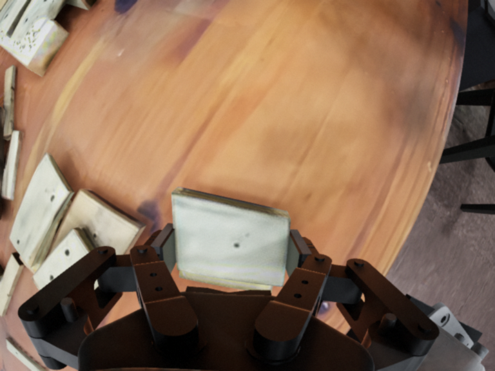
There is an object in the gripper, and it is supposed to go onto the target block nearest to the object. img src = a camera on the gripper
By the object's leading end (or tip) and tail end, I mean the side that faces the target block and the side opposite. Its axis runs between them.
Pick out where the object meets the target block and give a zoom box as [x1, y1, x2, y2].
[150, 90, 370, 310]
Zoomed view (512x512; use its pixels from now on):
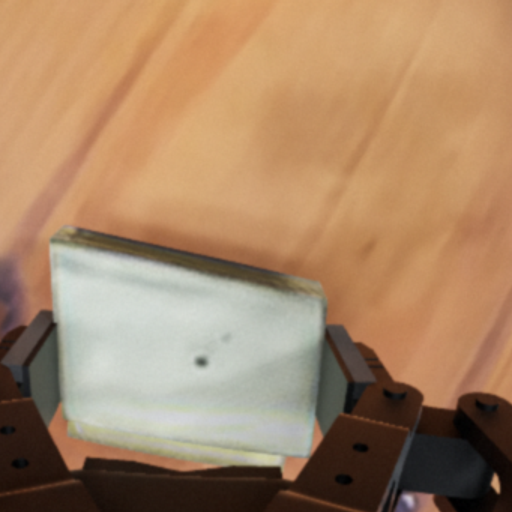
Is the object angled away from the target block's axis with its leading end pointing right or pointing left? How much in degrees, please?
left, 1.6 deg
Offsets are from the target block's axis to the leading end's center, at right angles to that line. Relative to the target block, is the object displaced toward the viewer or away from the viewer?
Toward the viewer
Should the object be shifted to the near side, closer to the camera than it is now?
No
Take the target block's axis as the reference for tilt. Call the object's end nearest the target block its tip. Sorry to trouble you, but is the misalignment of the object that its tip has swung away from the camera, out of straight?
No
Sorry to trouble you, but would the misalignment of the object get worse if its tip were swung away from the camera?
No
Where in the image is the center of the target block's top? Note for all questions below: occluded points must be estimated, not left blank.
(184, 398)
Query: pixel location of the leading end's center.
(189, 337)
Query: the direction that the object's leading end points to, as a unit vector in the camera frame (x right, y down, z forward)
[-0.04, -0.15, 0.99]
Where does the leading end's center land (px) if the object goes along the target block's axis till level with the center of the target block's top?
(190, 331)
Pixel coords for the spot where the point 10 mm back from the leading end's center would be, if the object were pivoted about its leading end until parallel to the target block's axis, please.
(187, 346)
